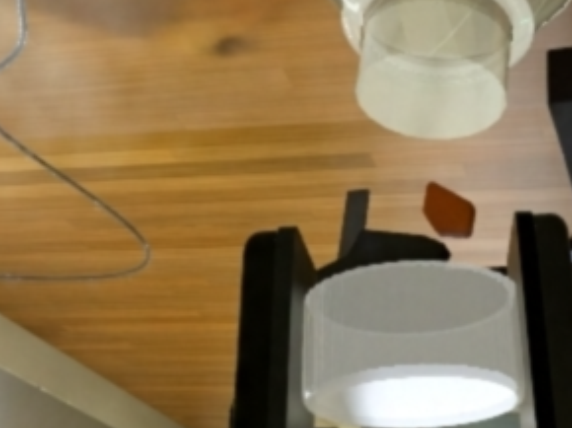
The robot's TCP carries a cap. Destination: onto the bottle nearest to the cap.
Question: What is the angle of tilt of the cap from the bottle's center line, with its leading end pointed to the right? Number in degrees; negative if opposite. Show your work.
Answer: Leading end at (413, 302)
10 mm back along its center line: (415, 377)
If it were straight, that would be at (406, 376)
The difference has a component of 9.6 px to the right
At about 7.83 px/mm, that's 9.6 / 7.83 = 1.2 mm
Its tail end leans asin(1.2 / 10) = 7° that way, so its leading end points to the left
Answer: -7
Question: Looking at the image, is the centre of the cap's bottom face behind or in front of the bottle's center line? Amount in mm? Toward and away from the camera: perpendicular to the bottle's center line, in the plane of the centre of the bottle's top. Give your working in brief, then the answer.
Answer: Leading end at (413, 302), bottle at (430, 98)
Gap along the axis ≈ 34.7 mm
Pushed straight on, it lands at (432, 92)
Its miss has a component of 6.6 px toward the viewer
Scale that way ≈ 3.69 px/mm
Offset = 6.6 / 3.69 = 1.8 mm
Answer: in front, 1.8 mm
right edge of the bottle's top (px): (506, 105)
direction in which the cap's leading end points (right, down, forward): [-0.05, -0.86, 0.52]
